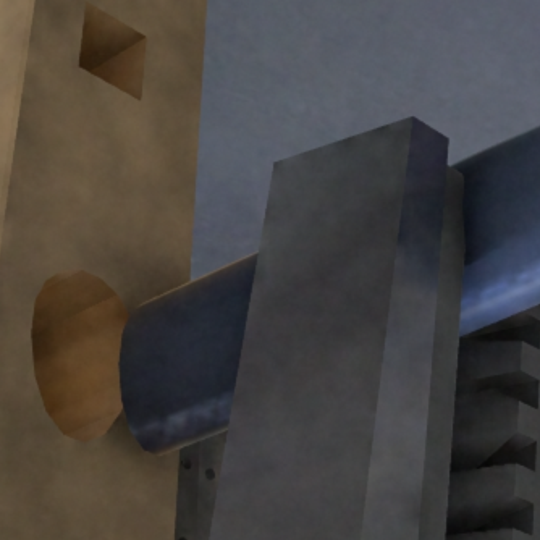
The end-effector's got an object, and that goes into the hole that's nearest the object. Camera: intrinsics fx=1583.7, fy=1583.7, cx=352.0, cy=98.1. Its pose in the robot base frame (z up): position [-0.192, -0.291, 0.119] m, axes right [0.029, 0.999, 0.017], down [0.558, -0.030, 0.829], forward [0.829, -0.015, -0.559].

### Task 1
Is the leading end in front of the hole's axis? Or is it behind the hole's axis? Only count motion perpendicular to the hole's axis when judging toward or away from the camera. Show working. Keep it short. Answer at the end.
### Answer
Leading end at (152, 380), hole at (82, 353)
Gap along the axis ≈ 1.1 mm
Pushed straight in, it lands at (142, 384)
Its miss has a component of 43.1 px away from the viewer
Scale that way ≈ 9.42 px/mm
Offset = 43.1 / 9.42 = 4.6 mm
So: behind
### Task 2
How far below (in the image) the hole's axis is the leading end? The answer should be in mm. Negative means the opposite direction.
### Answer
4.0
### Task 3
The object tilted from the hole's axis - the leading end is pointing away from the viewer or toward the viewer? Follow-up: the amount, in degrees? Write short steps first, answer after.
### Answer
If it were straight, the object would be seen about 46° from end-on
It's seen about 45° from end-on
Its tail end leans 46 - 45 = 1° toward the viewer, so its leading end points away from the viewer
So: away, 1°
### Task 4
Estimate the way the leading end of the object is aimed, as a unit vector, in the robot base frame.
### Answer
[0.66, -0.75, -0.01]
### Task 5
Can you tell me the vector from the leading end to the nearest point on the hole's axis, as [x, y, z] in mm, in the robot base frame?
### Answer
[-4.6, -3.9, -0.6]
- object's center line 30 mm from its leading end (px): (449, 256)
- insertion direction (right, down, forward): [-0.74, 0.39, 0.55]
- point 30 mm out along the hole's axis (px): (378, 217)
